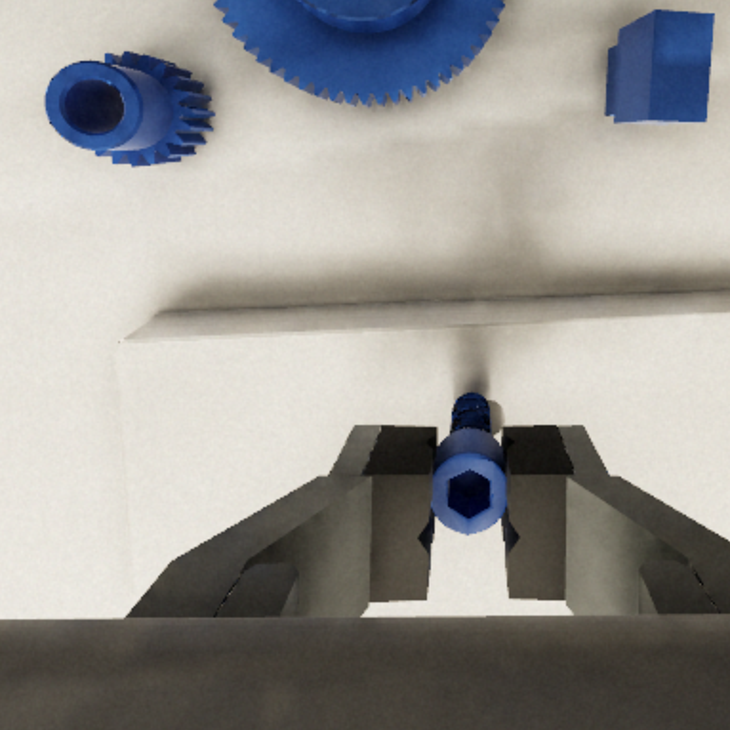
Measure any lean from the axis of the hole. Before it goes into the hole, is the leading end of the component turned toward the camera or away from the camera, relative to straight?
away
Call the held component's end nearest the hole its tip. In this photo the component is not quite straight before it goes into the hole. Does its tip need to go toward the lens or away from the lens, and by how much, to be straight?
Toward the lens, 9°
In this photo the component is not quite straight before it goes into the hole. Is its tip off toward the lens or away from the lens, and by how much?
Away from the lens, 9°
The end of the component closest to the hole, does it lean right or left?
It leans right.
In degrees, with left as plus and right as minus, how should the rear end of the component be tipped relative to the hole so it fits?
-6°
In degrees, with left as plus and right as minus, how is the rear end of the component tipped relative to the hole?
+6°
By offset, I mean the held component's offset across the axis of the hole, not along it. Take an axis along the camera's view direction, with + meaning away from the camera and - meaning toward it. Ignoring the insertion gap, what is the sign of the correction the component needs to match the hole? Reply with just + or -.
+
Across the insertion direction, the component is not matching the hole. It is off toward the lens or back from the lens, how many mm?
Toward the lens, 4.5 mm.
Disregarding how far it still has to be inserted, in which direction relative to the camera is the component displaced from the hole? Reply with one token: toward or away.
toward
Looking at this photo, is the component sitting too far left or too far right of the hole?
It's sitting too far left.
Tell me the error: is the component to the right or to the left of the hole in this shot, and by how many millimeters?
To the left, 2.7 millimeters
